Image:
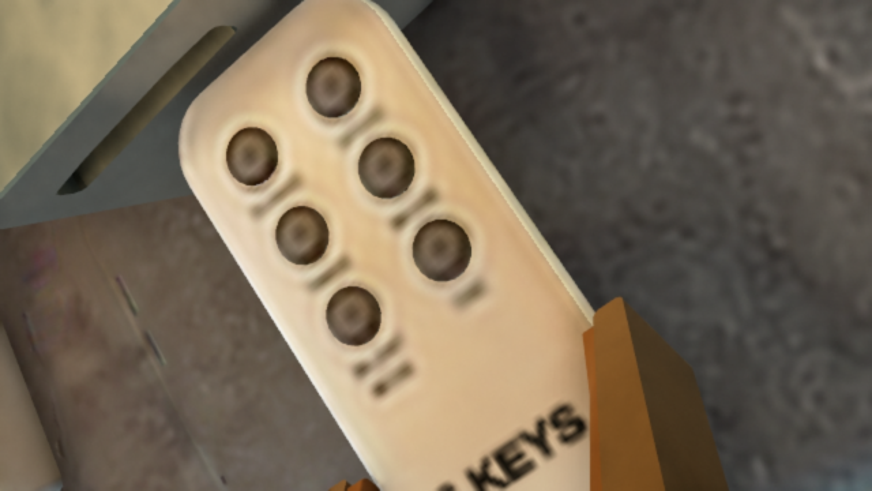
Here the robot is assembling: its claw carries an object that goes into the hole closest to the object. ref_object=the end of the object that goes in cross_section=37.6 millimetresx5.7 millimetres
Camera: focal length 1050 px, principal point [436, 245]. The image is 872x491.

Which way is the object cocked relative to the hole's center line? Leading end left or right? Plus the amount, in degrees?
1° right

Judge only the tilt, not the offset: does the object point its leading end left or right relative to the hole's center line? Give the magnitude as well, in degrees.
1° right

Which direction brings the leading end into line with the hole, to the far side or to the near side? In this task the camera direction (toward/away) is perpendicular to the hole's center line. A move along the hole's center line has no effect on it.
far side

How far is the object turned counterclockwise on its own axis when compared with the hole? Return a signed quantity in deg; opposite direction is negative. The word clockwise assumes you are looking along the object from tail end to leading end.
-7

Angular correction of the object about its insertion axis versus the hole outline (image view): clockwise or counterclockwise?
counterclockwise

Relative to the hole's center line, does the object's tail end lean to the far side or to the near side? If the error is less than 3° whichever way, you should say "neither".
neither

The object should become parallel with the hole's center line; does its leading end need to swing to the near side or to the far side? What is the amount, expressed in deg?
2° to the near side

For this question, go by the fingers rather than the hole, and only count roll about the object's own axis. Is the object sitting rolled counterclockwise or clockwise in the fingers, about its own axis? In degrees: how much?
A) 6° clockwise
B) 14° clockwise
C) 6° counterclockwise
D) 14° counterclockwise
A
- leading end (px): [252, 51]
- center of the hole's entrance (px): [141, 114]
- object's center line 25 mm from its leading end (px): [349, 197]
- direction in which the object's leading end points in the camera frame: [-0.55, -0.82, 0.16]
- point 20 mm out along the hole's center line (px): [218, 229]
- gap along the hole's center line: 2.6 mm
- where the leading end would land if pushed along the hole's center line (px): [242, 36]
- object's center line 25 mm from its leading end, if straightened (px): [352, 196]
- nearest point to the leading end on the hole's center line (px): [151, 129]
